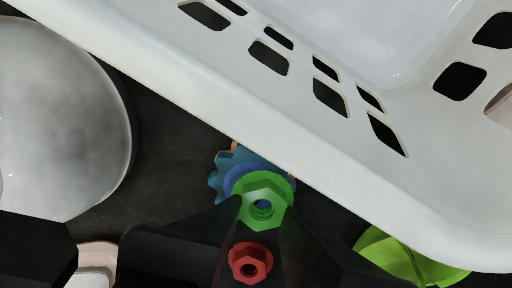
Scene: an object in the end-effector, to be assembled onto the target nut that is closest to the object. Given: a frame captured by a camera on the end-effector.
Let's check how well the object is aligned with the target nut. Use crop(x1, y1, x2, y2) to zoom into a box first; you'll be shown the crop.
crop(160, 130, 300, 270)
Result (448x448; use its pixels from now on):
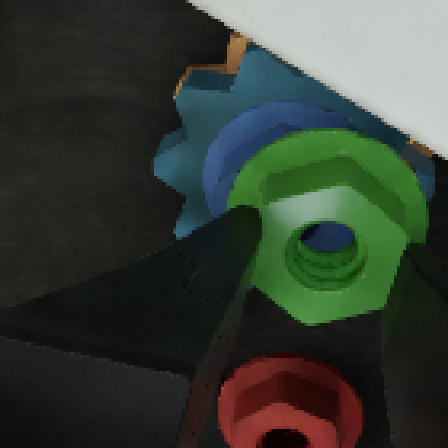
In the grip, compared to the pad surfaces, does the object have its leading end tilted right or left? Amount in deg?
0°
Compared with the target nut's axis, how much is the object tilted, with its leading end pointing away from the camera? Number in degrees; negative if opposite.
1
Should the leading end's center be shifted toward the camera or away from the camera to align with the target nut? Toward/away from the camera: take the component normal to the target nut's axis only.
Away
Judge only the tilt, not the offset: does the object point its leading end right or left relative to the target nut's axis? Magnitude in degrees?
3° left
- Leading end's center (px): (326, 216)
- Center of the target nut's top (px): (285, 216)
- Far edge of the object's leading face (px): (312, 300)
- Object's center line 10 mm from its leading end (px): (326, 249)
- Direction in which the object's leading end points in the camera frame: [0.02, -0.37, 0.93]
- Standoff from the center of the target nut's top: 6 mm
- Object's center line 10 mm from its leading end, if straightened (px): (322, 249)
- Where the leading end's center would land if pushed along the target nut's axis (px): (328, 197)
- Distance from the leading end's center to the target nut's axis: 9 mm
